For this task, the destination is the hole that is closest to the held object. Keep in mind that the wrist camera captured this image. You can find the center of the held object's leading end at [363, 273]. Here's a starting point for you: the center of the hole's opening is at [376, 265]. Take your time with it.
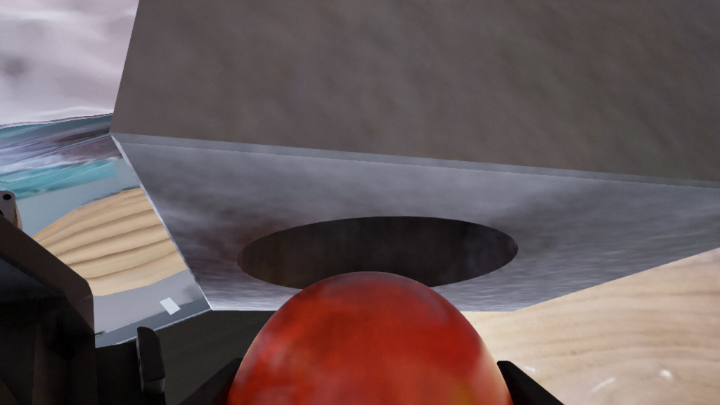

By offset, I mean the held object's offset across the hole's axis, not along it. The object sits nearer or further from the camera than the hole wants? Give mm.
Nearer, 2.6 mm.
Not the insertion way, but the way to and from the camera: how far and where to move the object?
2.6 mm farther from the camera
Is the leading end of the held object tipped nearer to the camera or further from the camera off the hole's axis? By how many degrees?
nearer, 5.5 degrees
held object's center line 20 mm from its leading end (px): [366, 366]
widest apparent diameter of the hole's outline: 281 px
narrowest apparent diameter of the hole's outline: 75 px
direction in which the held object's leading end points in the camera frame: [-0.03, -0.95, 0.30]
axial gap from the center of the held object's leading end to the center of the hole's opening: 2.4 mm
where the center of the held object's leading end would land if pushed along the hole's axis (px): [363, 262]
